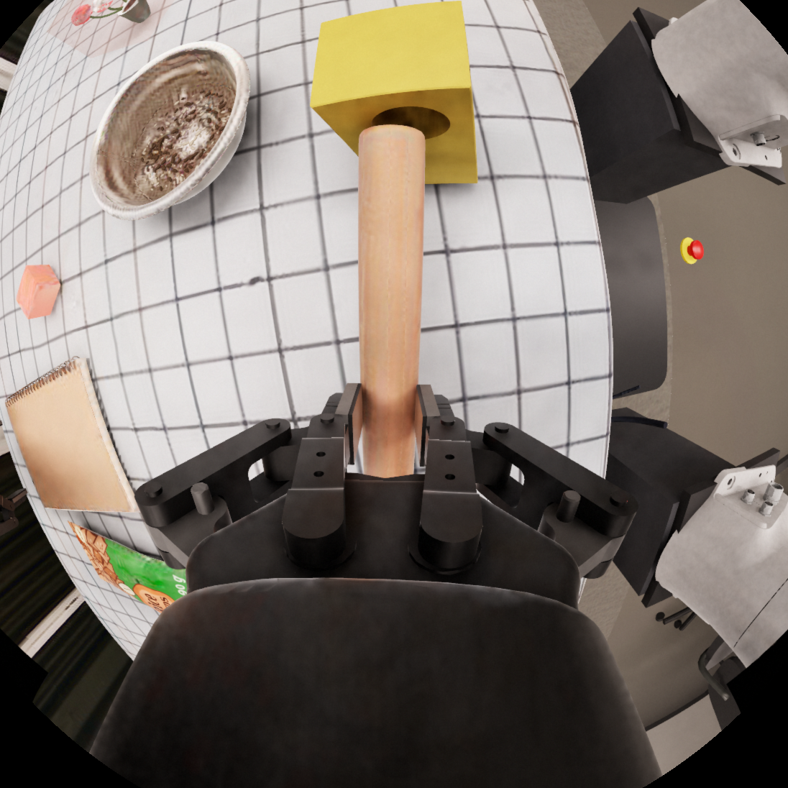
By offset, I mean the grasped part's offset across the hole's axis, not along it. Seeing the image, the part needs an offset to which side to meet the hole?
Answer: The right

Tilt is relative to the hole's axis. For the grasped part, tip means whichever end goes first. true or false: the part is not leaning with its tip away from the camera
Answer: true

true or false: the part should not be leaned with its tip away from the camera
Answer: false
